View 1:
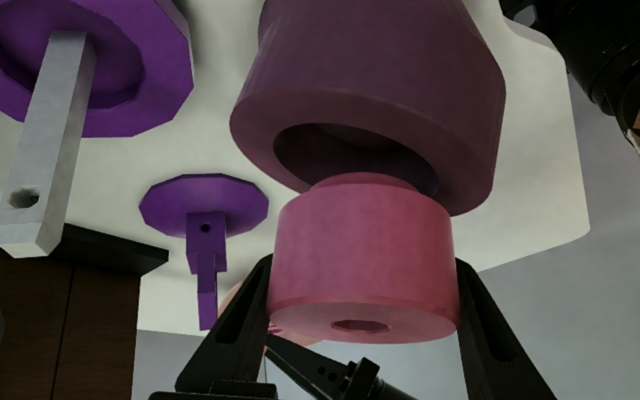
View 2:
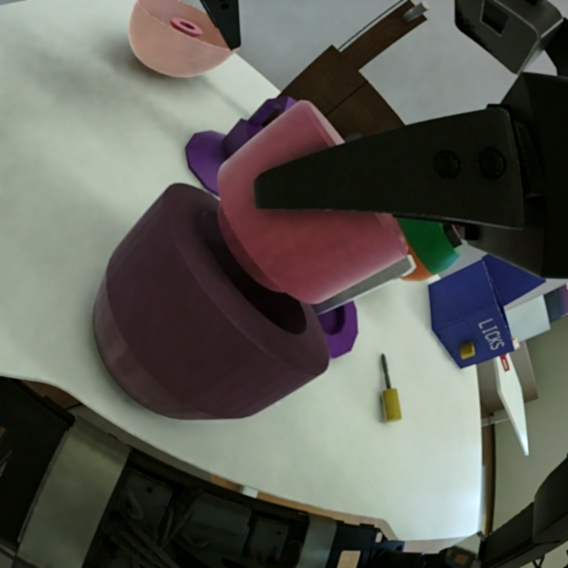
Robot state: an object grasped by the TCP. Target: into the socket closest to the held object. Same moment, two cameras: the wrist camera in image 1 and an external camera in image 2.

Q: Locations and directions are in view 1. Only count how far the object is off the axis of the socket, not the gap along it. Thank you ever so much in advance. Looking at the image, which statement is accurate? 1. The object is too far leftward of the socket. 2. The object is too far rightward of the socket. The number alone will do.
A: 2

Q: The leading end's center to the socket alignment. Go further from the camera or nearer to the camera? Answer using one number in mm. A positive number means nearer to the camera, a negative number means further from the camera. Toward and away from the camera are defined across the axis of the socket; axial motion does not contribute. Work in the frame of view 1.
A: 7.3

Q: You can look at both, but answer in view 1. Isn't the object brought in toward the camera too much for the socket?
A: No

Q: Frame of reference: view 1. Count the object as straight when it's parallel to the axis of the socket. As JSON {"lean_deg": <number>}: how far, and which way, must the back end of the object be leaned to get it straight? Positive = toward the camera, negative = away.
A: {"lean_deg": -10}

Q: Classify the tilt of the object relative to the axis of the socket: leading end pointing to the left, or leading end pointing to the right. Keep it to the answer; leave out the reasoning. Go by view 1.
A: Left

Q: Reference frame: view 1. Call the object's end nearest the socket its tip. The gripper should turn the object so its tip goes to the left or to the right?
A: So the tip goes to the right.

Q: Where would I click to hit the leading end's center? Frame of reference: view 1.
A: [363, 203]

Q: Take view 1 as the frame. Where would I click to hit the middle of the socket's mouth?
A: [352, 171]

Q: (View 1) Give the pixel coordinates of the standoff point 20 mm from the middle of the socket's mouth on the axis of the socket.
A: [341, 210]

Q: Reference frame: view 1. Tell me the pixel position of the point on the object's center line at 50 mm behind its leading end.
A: [360, 311]

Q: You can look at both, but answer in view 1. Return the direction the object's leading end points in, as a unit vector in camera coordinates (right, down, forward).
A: [0.07, -0.87, 0.49]

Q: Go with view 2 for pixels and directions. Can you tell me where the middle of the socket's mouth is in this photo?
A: [257, 269]

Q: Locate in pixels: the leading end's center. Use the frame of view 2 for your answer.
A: [260, 241]

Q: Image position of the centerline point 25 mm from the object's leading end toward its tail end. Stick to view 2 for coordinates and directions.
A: [302, 211]

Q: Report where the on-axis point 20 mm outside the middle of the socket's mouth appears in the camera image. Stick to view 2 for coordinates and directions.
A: [288, 244]

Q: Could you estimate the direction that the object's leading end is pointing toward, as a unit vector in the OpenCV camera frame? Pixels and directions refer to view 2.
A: [-0.77, 0.45, 0.46]

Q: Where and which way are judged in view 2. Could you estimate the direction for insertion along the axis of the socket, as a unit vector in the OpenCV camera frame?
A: [-0.76, 0.60, 0.24]

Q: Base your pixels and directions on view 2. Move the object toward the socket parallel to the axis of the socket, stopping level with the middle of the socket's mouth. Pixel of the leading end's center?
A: [242, 256]

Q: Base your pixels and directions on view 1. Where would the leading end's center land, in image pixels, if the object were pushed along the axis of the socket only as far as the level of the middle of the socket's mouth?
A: [369, 181]

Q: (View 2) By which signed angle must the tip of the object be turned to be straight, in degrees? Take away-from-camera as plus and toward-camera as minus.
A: -15°

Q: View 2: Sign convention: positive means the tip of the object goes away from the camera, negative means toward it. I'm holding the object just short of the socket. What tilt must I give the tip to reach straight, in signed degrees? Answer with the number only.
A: -15
